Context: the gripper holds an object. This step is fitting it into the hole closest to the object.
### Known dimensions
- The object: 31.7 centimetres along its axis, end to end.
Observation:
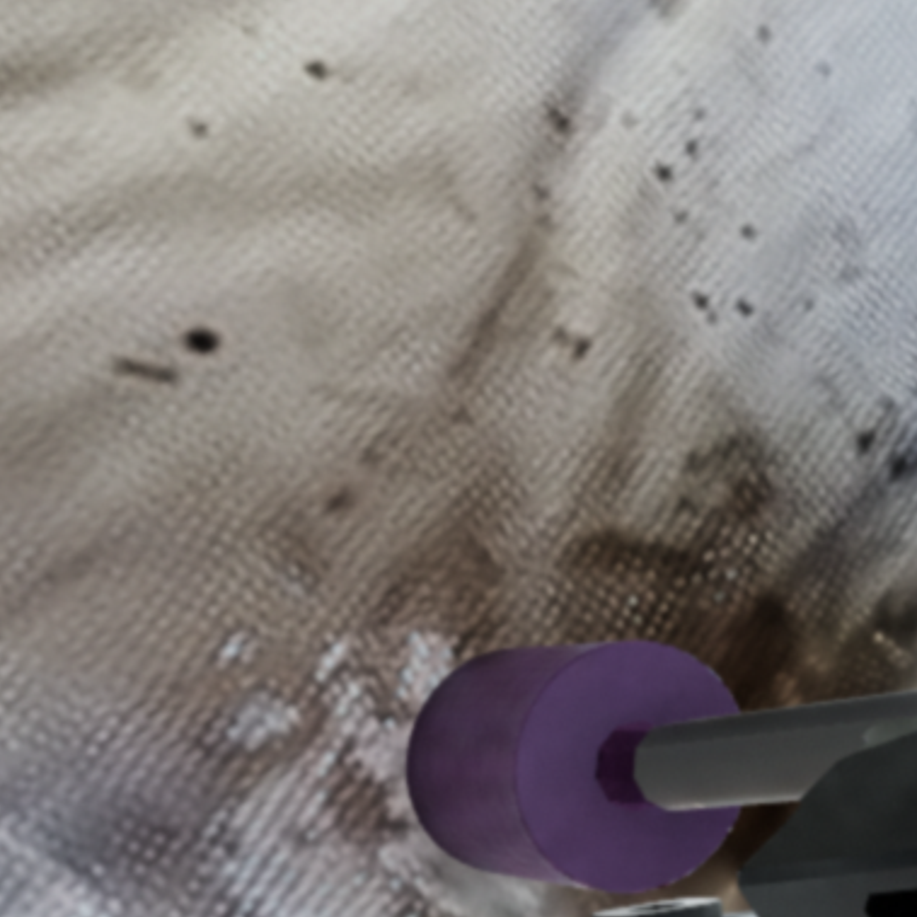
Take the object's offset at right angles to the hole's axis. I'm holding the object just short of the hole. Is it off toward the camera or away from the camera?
It's off toward the camera.

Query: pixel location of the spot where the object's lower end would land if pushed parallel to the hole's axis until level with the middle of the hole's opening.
(618, 764)

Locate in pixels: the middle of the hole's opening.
(637, 766)

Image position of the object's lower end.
(665, 766)

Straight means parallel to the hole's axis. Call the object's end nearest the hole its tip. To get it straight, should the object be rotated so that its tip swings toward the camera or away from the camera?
Away from the camera

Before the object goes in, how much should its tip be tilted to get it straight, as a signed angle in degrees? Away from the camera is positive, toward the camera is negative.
+6°

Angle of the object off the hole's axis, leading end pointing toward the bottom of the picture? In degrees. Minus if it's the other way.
+4

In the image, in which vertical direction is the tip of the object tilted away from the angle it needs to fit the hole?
Down

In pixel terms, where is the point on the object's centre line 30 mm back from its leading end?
(799, 754)

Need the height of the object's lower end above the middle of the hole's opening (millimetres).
14.3 mm
